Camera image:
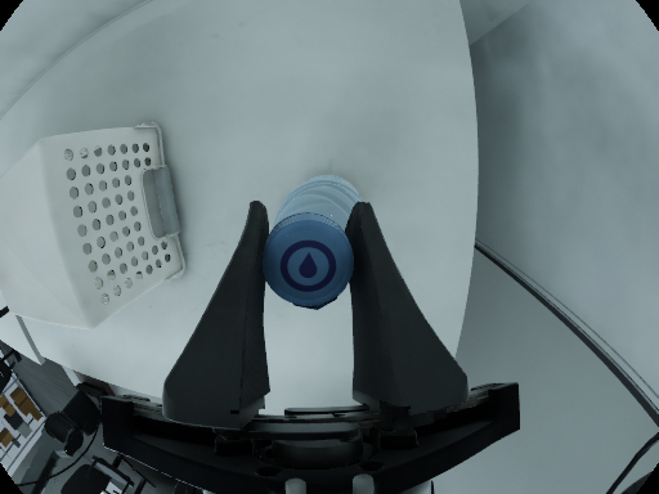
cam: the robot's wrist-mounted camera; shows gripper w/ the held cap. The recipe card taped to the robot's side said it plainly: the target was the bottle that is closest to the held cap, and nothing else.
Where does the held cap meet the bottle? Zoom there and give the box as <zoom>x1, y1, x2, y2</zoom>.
<zoom>250, 150, 470, 370</zoom>
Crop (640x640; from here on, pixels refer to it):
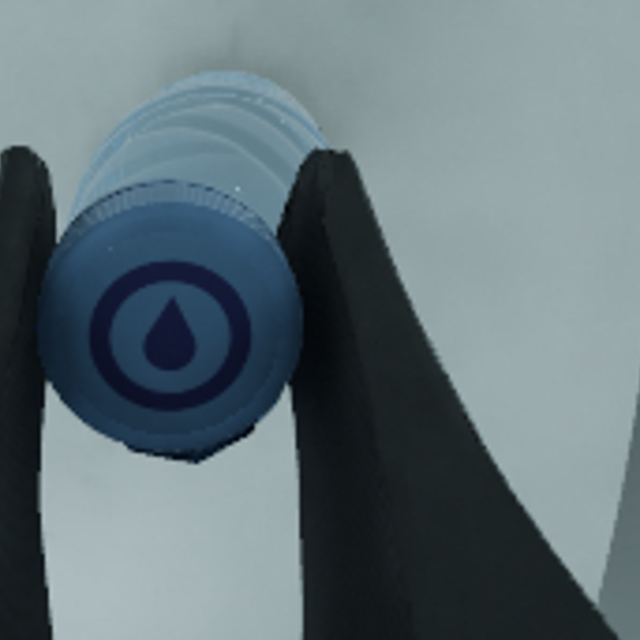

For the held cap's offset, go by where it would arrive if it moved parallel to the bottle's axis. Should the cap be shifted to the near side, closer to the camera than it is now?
No

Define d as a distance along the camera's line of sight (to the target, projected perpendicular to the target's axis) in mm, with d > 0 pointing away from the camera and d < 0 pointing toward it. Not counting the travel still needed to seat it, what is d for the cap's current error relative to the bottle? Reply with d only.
-13.2

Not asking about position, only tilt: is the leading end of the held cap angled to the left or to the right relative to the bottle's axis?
left

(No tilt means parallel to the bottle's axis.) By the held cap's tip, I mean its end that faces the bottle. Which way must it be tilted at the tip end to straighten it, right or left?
right

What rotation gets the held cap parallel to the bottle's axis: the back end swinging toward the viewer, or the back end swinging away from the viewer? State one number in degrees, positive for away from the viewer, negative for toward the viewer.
3
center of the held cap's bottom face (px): [167, 298]
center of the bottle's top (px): [175, 385]
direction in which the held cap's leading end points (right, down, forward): [-0.10, -0.32, 0.94]
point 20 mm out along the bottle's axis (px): [158, 463]
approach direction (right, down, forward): [0.03, -0.33, 0.94]
